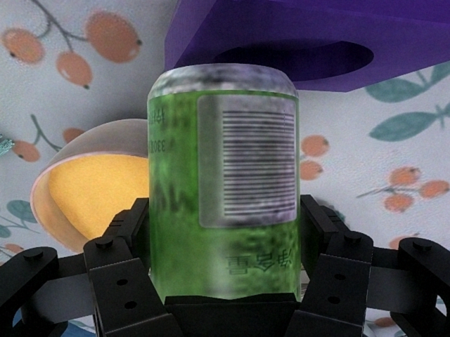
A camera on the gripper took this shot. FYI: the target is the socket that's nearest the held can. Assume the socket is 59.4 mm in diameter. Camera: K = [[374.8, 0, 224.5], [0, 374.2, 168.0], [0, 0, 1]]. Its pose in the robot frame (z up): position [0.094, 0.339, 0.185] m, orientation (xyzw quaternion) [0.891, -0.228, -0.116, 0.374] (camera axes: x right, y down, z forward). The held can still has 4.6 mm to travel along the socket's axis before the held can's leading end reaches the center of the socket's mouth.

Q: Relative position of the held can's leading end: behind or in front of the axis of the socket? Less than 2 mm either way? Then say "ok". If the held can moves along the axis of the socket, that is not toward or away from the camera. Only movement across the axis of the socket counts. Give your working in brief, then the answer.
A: Leading end at (222, 79), socket at (289, 64)
Gap along the axis ≈ 4.6 mm
Pushed straight in, it lands at (222, 67)
Its miss has a component of 0.5 px away from the viewer
Scale that way ≈ 0.68 px/mm
Offset = 0.5 / 0.68 = 0.7 mm
Final answer: ok
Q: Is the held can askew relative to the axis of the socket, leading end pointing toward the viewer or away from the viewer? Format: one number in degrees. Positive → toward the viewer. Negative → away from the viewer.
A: 1
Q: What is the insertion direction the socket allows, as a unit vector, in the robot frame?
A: [0.32, 0.63, -0.71]
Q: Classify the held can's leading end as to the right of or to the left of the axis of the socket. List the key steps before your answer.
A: Leading end at (222, 79), socket at (289, 64)
Gap along the axis ≈ 4.6 mm
Pushed straight in, it lands at (222, 67)
Its miss has a component of 66.3 px to the left
Scale that way ≈ 2.64 px/mm
Offset = 66.3 / 2.64 = 25.1 mm
Final answer: left
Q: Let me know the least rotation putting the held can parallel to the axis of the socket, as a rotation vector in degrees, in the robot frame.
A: [-1, 0, 0]
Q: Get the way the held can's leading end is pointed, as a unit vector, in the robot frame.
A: [0.32, 0.64, -0.70]
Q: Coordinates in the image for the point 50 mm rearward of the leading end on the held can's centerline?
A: (224, 208)
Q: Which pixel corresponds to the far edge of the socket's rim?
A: (283, 82)
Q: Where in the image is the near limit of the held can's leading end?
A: (215, 62)
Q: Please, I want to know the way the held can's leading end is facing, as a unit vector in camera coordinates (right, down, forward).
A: [-0.01, -1.00, -0.02]
